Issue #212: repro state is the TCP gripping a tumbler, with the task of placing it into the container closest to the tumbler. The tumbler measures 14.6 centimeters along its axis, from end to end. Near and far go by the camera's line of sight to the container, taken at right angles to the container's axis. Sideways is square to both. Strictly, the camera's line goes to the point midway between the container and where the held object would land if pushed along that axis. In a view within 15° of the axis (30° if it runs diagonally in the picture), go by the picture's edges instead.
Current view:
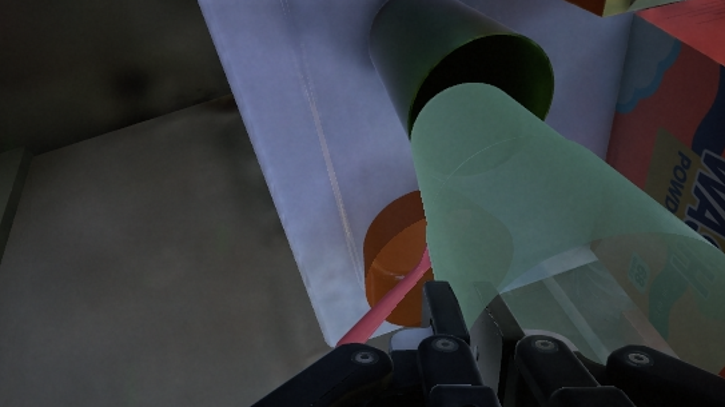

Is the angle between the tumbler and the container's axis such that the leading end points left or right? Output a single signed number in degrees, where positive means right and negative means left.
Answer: 3
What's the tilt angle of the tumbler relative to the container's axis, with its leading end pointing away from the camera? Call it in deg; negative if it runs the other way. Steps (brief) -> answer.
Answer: If it were straight, the tumbler would be seen about 40° from end-on
It's seen about 28° from end-on
Its tail end leans 40 - 28 = 12° closer to the camera, so its leading end points farther from the camera
Answer: 12
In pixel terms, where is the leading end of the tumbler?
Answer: (464,135)
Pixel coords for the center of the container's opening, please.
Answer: (481,110)
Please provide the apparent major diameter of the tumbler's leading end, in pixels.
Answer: 113 px
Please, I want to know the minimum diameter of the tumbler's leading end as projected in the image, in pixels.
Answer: 96 px
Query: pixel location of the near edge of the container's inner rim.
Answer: (440,60)
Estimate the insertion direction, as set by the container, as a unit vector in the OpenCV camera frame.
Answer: [-0.25, -0.63, 0.74]
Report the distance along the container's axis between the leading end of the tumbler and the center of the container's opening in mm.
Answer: 12.0 mm
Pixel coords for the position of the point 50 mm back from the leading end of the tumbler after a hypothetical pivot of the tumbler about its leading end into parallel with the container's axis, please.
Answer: (512,194)
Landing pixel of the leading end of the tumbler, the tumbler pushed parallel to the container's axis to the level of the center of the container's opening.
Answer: (454,123)
